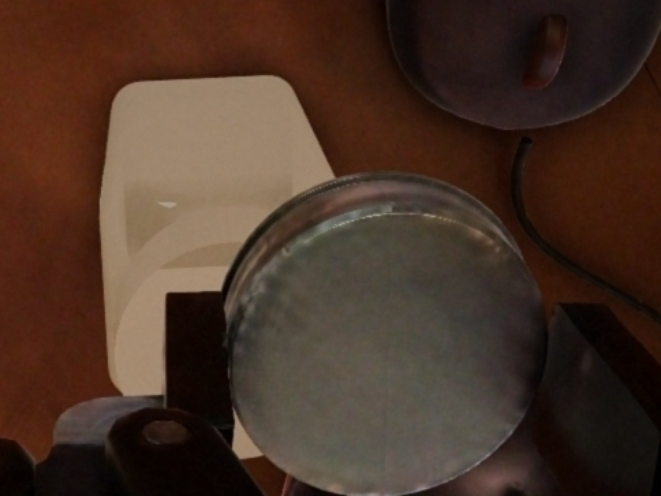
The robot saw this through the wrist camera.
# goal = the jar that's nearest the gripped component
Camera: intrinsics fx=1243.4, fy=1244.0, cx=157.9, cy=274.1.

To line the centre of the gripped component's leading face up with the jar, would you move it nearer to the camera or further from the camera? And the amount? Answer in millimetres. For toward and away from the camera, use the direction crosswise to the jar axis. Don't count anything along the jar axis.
Further, 9 mm
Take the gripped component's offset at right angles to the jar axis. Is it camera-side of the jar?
Yes.
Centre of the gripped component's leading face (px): [372, 322]
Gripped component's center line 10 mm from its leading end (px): [385, 355]
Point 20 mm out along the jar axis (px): [243, 417]
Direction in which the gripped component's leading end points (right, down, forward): [-0.02, -0.40, 0.92]
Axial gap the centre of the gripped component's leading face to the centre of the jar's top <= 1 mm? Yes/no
No
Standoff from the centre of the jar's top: 20 mm
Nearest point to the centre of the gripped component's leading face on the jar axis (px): [243, 418]
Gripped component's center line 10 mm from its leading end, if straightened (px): [385, 355]
